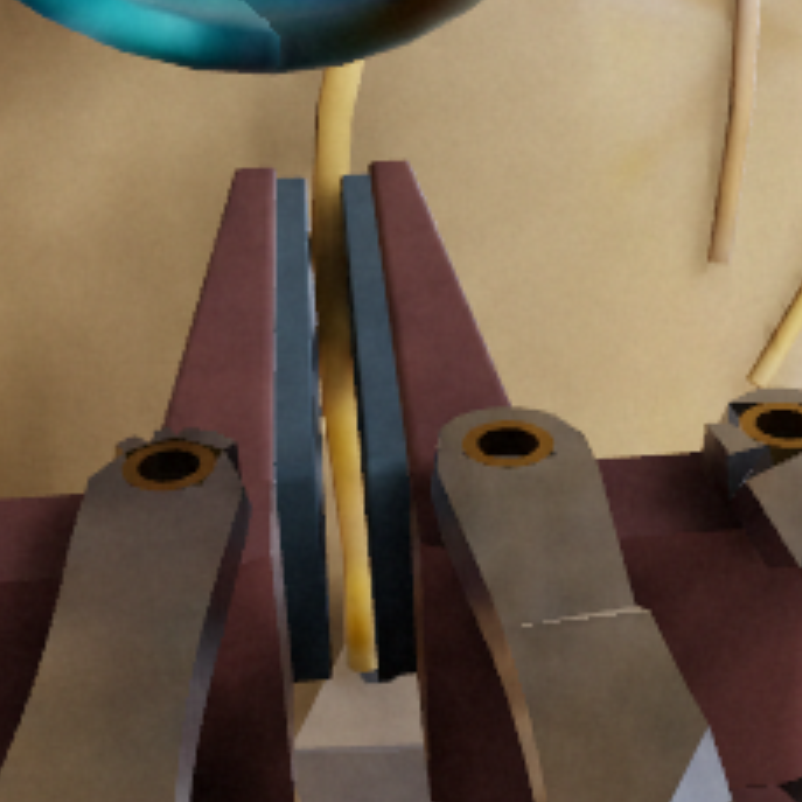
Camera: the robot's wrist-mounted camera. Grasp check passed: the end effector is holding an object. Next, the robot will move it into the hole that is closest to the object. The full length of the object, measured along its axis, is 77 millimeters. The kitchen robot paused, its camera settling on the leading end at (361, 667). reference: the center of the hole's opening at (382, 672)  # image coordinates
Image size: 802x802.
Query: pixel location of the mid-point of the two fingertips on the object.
(329, 267)
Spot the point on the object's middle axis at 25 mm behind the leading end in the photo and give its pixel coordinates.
(353, 466)
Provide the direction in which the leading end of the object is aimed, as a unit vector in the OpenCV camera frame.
[0.02, 0.95, 0.31]
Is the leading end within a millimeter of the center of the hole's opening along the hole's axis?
yes
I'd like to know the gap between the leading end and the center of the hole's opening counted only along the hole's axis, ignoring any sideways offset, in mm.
0.4
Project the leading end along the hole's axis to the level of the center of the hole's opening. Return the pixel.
(362, 669)
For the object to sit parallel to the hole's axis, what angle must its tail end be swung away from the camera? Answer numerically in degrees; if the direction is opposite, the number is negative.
0
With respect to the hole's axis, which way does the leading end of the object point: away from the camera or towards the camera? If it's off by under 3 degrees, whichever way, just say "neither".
neither
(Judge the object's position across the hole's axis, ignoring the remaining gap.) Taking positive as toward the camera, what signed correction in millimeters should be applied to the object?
+1.7 mm
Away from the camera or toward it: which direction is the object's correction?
Toward the camera.
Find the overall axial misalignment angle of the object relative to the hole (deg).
8
